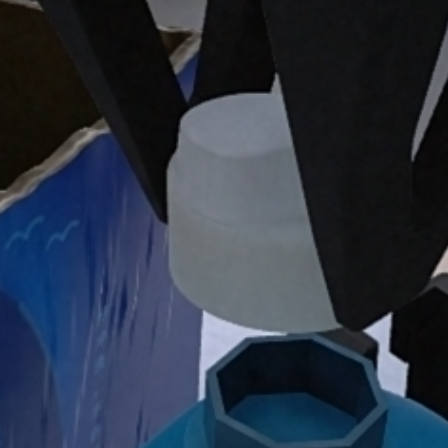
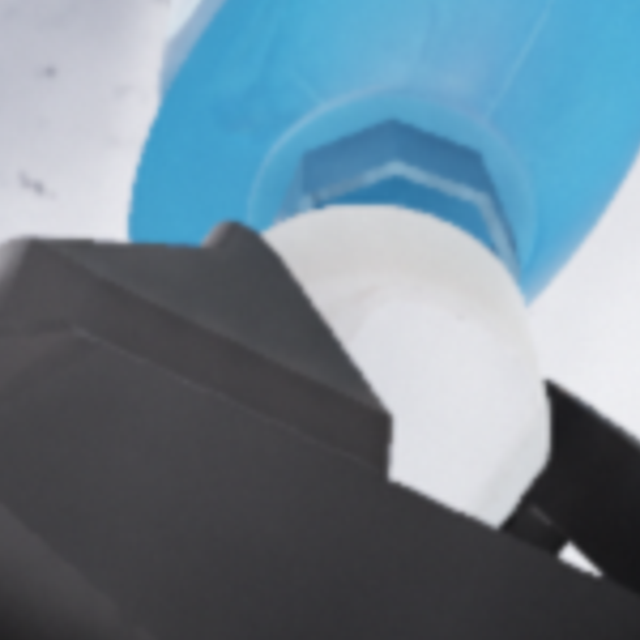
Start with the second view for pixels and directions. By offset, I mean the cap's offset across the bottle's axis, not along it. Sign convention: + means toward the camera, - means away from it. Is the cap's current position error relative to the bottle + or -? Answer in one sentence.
The error is +.

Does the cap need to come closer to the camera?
No.

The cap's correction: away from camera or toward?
Away from the camera.

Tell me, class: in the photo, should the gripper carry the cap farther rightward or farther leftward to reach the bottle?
It should carry it farther rightward.

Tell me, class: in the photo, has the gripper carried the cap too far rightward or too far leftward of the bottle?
It has carried it too far leftward.
